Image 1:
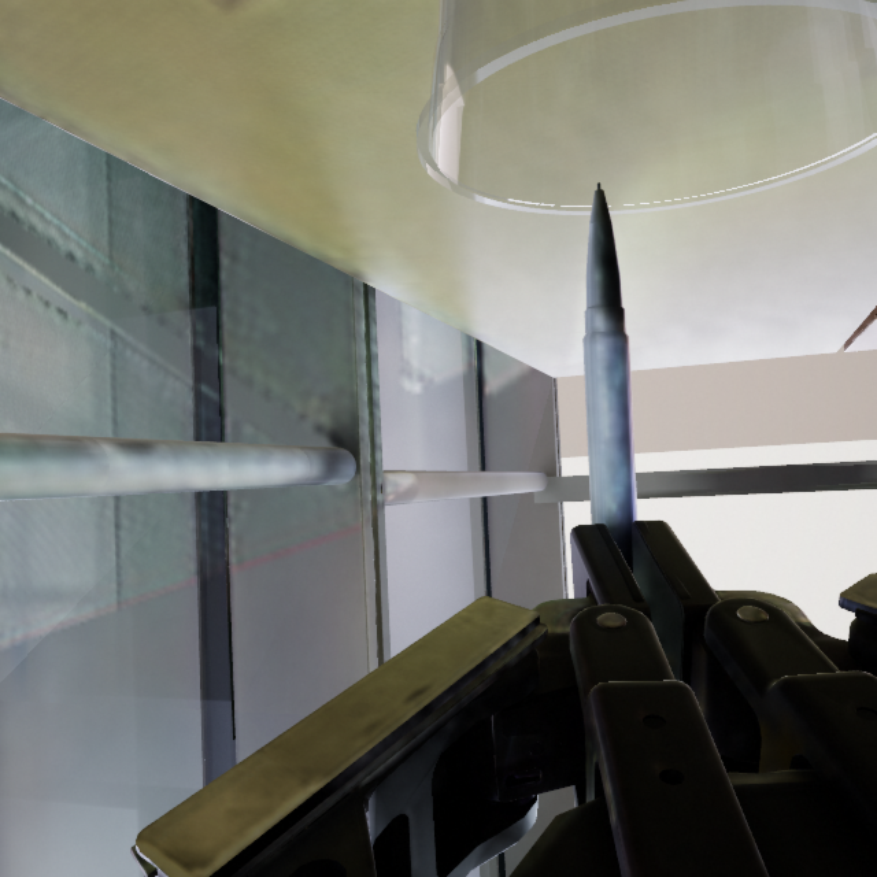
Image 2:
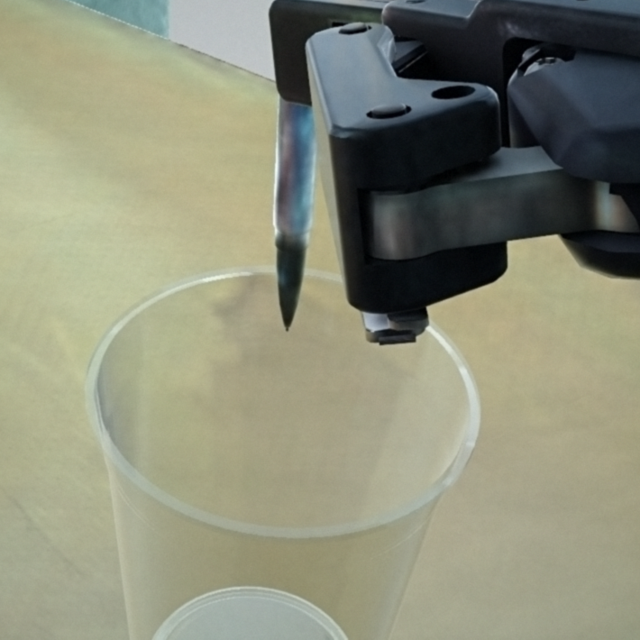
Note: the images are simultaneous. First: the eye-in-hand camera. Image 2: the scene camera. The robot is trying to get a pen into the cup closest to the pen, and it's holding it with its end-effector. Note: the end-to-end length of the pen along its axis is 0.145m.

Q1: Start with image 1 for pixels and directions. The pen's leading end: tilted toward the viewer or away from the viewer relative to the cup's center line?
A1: toward
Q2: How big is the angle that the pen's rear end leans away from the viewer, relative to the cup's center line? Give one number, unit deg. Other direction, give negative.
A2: 3
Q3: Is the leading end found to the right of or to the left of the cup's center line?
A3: left
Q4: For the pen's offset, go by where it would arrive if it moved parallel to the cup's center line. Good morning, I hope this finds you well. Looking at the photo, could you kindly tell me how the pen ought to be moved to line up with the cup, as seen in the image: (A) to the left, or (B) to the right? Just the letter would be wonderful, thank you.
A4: B
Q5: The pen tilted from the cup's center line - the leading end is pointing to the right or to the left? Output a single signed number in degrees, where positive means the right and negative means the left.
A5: 1
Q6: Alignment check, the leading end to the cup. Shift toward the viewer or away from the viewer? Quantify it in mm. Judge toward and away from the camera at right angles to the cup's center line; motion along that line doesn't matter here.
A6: toward, 8.8 mm
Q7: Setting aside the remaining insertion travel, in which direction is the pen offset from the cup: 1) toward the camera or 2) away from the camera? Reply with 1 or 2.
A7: 2
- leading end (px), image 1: (598, 183)
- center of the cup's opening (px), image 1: (663, 135)
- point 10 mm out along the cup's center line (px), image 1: (667, 189)
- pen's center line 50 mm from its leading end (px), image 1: (609, 436)
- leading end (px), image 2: (287, 330)
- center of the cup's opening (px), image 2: (283, 387)
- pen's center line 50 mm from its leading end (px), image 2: (297, 148)
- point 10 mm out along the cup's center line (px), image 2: (286, 355)
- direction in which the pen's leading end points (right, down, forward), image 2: [-0.03, 0.79, 0.61]
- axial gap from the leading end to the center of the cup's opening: 4.2 mm
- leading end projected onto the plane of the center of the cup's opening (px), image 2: (285, 343)
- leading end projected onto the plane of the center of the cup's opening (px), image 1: (597, 162)
